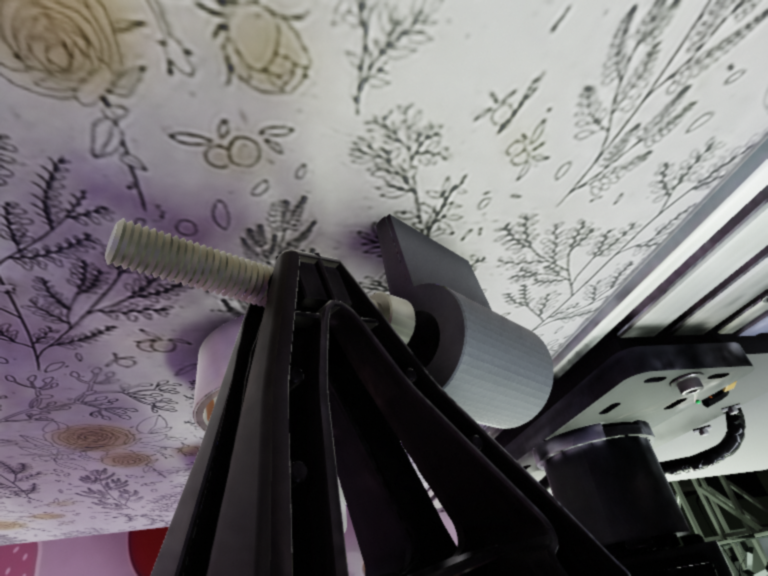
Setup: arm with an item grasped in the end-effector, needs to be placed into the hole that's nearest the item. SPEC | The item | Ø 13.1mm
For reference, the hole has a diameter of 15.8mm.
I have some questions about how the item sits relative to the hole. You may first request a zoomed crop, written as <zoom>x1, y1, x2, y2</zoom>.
<zoom>220, 230, 510, 520</zoom>
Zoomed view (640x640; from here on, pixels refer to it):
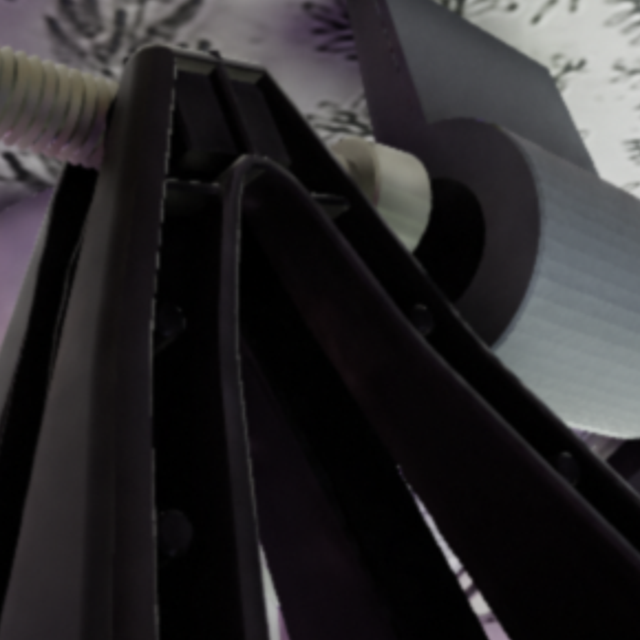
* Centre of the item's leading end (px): [394, 212]
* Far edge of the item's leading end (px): [360, 199]
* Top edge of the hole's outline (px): [454, 179]
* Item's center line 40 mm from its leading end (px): [50, 109]
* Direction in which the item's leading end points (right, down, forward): [0.77, 0.27, 0.58]
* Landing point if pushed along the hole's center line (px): [421, 223]
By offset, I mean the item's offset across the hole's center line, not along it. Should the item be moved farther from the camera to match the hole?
No
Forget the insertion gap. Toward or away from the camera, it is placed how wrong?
Too far away from the camera
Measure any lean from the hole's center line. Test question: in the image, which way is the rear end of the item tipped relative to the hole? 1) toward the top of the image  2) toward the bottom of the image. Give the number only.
2
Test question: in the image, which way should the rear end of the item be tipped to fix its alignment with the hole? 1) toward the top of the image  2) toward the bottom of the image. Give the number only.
1
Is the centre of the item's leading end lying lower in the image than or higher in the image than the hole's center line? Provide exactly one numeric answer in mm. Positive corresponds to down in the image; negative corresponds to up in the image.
-2.1
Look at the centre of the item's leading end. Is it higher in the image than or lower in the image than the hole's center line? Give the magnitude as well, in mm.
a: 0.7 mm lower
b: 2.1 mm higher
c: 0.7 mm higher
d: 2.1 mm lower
b
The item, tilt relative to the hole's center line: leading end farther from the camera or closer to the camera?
Closer
